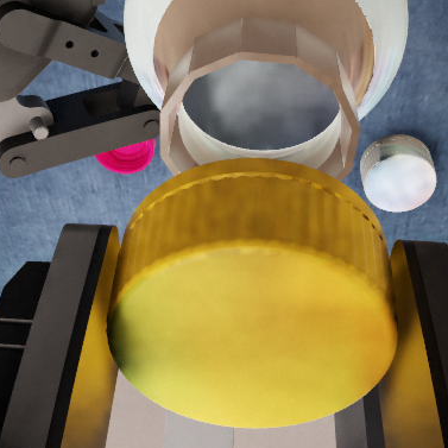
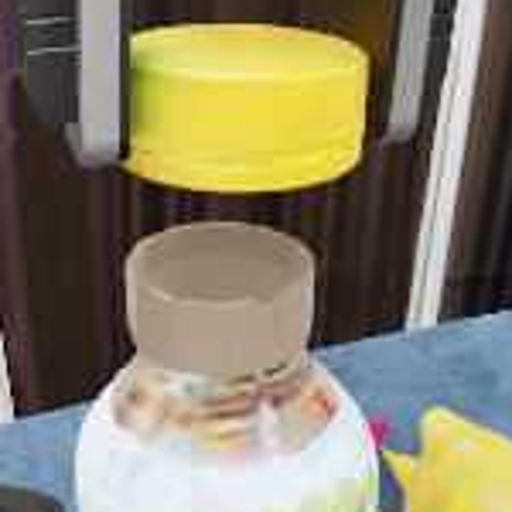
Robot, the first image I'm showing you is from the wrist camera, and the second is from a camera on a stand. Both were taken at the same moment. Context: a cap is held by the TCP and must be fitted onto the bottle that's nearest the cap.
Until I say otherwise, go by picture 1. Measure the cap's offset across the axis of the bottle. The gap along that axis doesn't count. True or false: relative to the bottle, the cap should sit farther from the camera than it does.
False

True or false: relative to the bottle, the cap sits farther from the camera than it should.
True

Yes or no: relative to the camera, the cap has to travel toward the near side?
Yes
